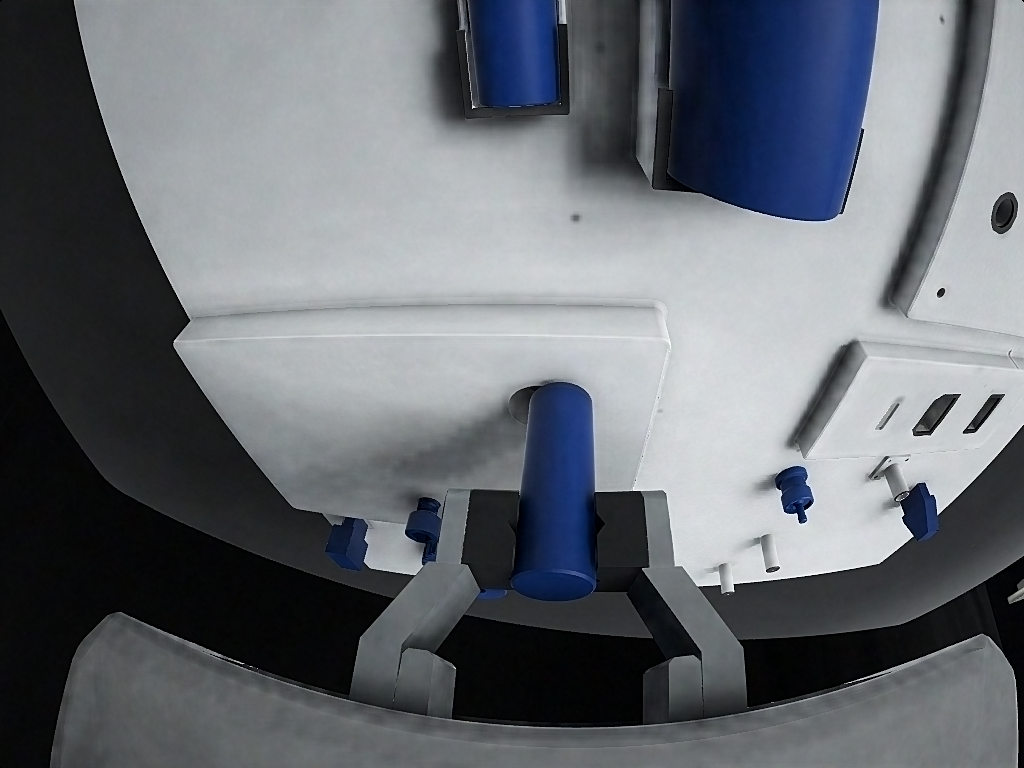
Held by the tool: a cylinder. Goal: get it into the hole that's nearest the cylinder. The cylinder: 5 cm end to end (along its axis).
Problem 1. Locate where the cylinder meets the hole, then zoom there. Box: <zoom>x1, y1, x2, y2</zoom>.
<zoom>390, 250, 730, 590</zoom>
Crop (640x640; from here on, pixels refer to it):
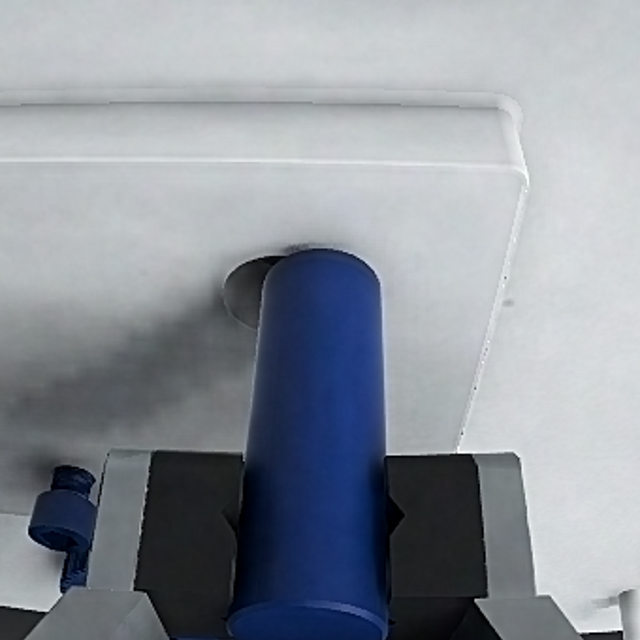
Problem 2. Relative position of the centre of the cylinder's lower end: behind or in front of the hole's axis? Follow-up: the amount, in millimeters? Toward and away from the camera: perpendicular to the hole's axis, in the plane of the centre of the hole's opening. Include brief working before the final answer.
Leading end at (321, 290), hole at (281, 297)
Gap along the axis ≈ 1.8 mm
Pushed straight in, it lands at (322, 280)
Its miss has a component of 19.1 px toward the viewer
Scale that way ≈ 4.74 px/mm
Offset = 19.1 / 4.74 = 4.0 mm
So: 4.0 mm in front
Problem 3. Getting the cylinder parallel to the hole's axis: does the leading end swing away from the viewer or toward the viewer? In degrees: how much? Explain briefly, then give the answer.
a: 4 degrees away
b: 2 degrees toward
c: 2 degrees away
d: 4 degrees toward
If it were straight, the cylinder would be seen about 48° from end-on
It's seen about 44° from end-on
Its rear end leans 48 - 44 = 4° toward the viewer, so its leading end points away from the viewer
So: d
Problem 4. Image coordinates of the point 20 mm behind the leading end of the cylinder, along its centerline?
(318, 405)
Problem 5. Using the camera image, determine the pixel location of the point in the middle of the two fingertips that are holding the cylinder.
(313, 466)
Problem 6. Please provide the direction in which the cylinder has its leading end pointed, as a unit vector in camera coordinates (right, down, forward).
[0.10, -0.67, 0.74]
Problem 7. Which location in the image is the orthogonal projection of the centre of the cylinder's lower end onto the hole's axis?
(281, 307)
